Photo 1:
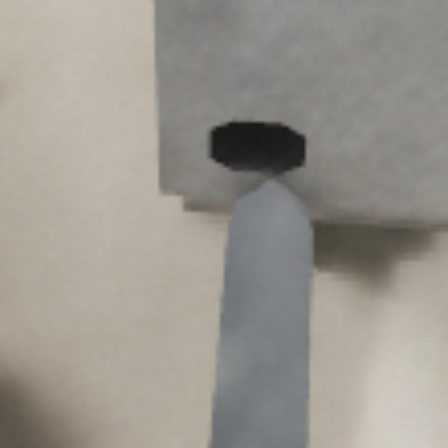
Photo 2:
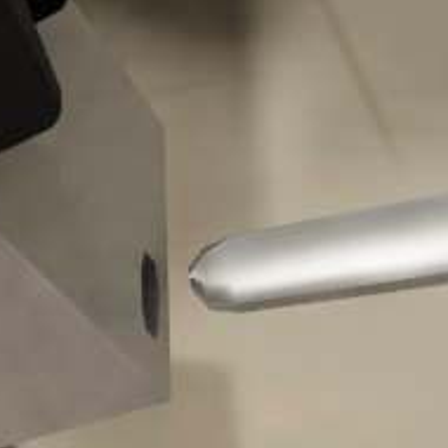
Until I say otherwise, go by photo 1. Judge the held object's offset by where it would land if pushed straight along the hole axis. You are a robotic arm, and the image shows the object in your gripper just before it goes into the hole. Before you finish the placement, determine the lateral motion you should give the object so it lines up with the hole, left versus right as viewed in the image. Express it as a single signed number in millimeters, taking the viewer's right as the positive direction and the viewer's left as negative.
-2.3 mm
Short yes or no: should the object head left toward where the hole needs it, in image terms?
Yes
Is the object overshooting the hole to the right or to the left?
right
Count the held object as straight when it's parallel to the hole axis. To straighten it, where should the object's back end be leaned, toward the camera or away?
It should be leaned toward the camera.
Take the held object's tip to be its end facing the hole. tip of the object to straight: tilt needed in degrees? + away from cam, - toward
+12°
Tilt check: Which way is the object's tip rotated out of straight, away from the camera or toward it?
The tip is rotated 12° toward the camera.
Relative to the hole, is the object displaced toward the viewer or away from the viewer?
Away from the viewer
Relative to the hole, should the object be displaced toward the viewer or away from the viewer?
Toward the viewer
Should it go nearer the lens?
Yes
